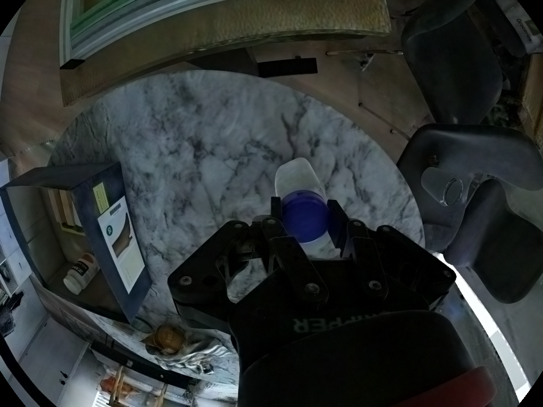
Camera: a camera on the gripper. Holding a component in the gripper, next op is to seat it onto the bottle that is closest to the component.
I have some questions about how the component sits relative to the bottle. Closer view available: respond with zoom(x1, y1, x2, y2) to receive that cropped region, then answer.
zoom(200, 120, 350, 270)
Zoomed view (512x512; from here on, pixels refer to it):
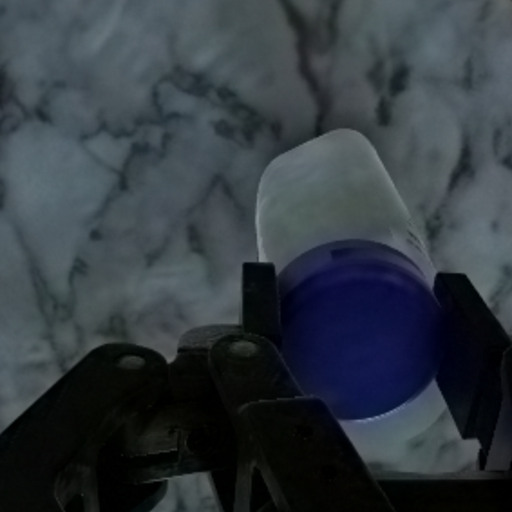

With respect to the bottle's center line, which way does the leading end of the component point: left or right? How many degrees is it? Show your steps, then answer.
Leading end at [348, 315]
10 mm back along its center line: [353, 337]
If it were straight, that would be at [353, 337]
The difference has a component of 0.5 px right
At about 4.53 px/mm, that's 0.5 / 4.53 = 0.1 mm
Its rear end leans asin(0.1 / 10) = 1° that way, so its leading end points left
Final answer: left, 1°

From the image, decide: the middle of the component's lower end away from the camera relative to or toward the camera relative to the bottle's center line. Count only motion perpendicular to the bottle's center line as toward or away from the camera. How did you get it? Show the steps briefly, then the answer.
Leading end at [348, 315], bottle at [382, 390]
Gap along the axis ≈ 2.8 mm
Pushed straight on, it lands at [346, 310]
Its miss has a component of 87.1 px toward the camera
Scale that way ≈ 3.48 px/mm
Offset = 87.1 / 3.48 = 25.0 mm
Final answer: toward

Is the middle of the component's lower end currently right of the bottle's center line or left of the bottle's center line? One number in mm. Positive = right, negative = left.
-3.6

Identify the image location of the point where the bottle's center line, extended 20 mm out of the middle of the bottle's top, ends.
[395, 439]

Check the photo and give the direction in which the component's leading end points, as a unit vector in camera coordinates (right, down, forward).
[0.00, -0.44, 0.90]

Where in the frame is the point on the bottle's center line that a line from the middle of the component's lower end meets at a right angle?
[384, 397]

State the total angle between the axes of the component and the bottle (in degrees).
1°
